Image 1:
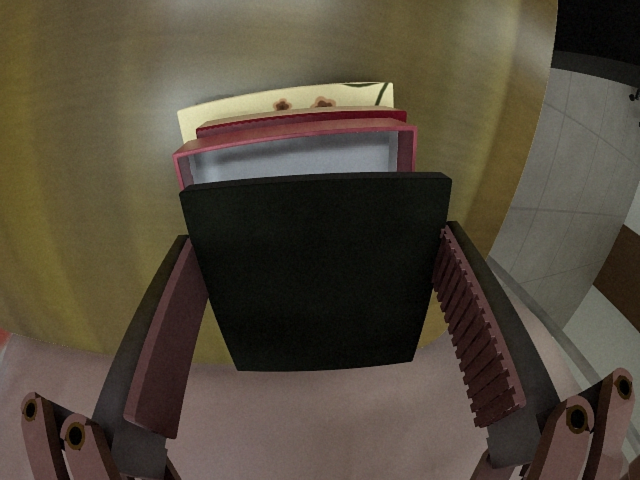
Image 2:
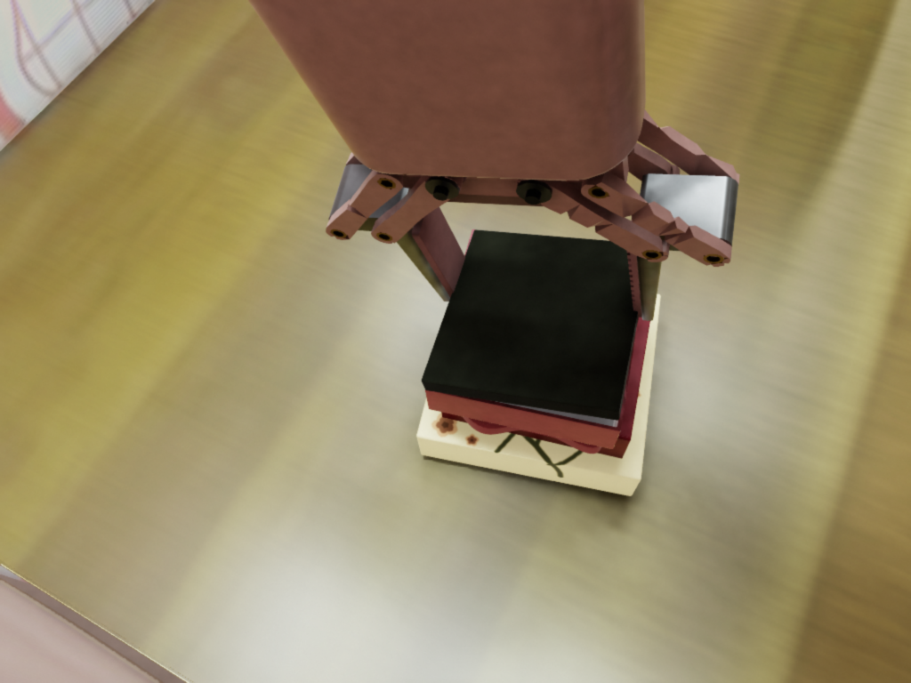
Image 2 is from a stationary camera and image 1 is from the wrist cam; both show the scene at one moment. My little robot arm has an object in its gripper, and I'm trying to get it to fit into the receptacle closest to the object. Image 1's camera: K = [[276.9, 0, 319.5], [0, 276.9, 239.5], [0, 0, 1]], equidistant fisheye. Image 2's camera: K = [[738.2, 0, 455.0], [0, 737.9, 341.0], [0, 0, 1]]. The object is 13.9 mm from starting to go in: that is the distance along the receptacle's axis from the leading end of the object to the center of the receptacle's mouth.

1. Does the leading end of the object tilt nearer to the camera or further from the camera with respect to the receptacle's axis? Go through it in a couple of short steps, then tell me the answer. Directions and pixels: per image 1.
Leading end at (320, 286)
10 mm back along its center line: (321, 306)
If it were straight, that would be at (327, 306)
The difference has a component of 2.1 px nearer to the camera
At about 2.09 px/mm, that's 2.1 / 2.09 = 1.0 mm
Its tail end leans asin(1.0 / 10) = 6° that way, so its leading end points further from the camera
So: Further
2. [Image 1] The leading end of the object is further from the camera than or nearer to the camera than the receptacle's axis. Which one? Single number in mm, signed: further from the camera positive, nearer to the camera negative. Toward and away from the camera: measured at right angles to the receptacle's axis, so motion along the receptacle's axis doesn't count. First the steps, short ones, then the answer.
Image 1: leading end at (320, 286), receptacle at (310, 247)
Image 2: leading end at (540, 321), receptacle at (540, 322)
Let g be the gap along the axis, d the offset away from image 1's camera, and s the offset to the right in image 1
s ≈ -0.7 mm
In image 1 it looks 14.3 mm out along the axis: 0.57 g + 0.82 d = 14.3
In image 2 it looks 0.2 mm out along the axis: 0.5 g - 0.86 d + 0.07 s = 0.2
Solving: g = 13.9 mm, d = 7.8 mm
So: 7.8
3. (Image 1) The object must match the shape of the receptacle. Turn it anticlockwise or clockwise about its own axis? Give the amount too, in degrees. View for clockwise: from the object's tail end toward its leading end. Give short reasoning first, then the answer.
Across its leading end, its midline runs from (215, 290) to (425, 279)
Matched to the receptacle, that would run from (216, 291) to (425, 277)
So it's rolled about 1° clockwise
So: Anticlockwise, 1 degree
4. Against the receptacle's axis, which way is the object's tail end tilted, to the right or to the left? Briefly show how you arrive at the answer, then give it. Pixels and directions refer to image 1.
Leading end at (320, 286)
10 mm back along its center line: (321, 306)
If it were straight, that would be at (327, 306)
The difference has a component of 4.8 px to the left
At about 3.11 px/mm, that's 4.8 / 3.11 = 1.5 mm
Its tail end leans asin(1.5 / 10) = 9° that way, so its leading end points to the right
So: Left
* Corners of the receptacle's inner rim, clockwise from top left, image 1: (175, 157), (414, 129), (395, 303), (233, 333)
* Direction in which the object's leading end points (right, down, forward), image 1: [-0.03, -0.48, 0.88]
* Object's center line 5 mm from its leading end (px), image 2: (539, 314)
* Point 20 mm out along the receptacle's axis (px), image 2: (543, 297)
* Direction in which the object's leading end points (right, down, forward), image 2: [0.19, 0.56, 0.81]
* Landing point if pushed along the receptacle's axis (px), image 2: (538, 337)
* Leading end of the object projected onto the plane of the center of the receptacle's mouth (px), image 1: (313, 263)
